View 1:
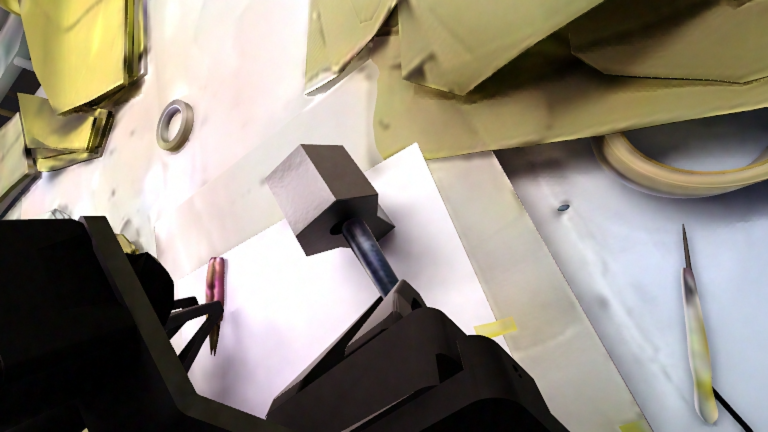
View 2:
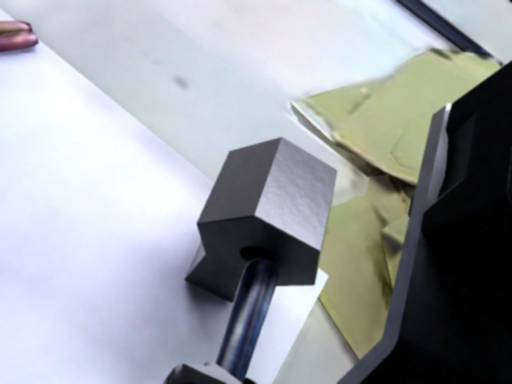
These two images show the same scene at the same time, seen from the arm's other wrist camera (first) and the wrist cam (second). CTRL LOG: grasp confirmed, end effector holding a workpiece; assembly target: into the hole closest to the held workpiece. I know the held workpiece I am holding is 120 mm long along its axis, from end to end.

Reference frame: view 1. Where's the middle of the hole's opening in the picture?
[341, 226]
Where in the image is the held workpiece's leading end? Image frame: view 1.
[350, 223]
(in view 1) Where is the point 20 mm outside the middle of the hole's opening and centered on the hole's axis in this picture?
[357, 252]
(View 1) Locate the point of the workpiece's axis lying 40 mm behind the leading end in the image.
[384, 277]
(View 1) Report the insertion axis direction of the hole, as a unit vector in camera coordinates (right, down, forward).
[-0.54, -0.75, 0.39]
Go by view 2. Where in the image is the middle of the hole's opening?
[257, 256]
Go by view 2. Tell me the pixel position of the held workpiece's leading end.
[263, 265]
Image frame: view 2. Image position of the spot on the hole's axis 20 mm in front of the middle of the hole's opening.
[244, 297]
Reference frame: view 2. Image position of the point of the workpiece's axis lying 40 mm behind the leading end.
[235, 352]
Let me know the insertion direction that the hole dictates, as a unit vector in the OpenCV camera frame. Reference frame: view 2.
[0.28, -0.76, 0.59]
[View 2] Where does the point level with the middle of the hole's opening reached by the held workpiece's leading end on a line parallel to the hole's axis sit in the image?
[264, 263]
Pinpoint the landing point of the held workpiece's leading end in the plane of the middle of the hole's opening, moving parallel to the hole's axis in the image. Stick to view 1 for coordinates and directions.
[349, 222]
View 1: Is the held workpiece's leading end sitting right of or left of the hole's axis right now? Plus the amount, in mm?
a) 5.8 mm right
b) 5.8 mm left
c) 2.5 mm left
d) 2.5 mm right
a
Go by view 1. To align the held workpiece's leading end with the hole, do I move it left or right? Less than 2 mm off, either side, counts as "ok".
left
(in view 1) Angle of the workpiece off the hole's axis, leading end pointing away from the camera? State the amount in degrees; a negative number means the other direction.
-0.4
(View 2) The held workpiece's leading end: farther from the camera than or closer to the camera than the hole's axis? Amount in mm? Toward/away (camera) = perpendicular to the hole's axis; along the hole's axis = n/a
farther, 4.1 mm
